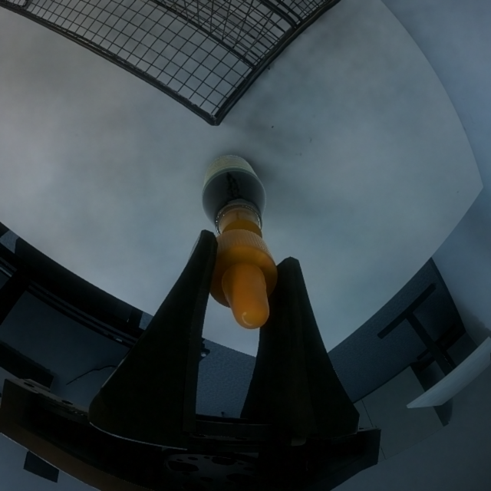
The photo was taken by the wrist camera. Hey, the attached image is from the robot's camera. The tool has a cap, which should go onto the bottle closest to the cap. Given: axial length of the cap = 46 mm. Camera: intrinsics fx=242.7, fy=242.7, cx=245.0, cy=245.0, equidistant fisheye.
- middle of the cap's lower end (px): (237, 260)
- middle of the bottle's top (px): (241, 238)
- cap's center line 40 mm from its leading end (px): (251, 310)
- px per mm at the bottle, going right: 1.6
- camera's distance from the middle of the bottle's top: 14.7 cm
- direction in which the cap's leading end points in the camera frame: [-0.14, -0.36, 0.92]
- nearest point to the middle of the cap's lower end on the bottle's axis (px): (248, 270)
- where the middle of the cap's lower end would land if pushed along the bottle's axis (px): (232, 229)
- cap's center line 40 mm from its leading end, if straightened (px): (246, 323)
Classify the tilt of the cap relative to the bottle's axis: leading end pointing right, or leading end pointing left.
left
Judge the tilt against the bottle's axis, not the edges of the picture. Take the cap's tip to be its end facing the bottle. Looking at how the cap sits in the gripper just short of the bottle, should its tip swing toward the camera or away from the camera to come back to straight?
Its tip should swing 8° toward the camera.
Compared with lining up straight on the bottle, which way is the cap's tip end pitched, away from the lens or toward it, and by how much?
Away from the lens, 8°
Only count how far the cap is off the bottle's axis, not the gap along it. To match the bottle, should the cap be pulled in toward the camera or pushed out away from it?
Pushed out
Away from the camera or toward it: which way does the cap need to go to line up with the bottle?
away
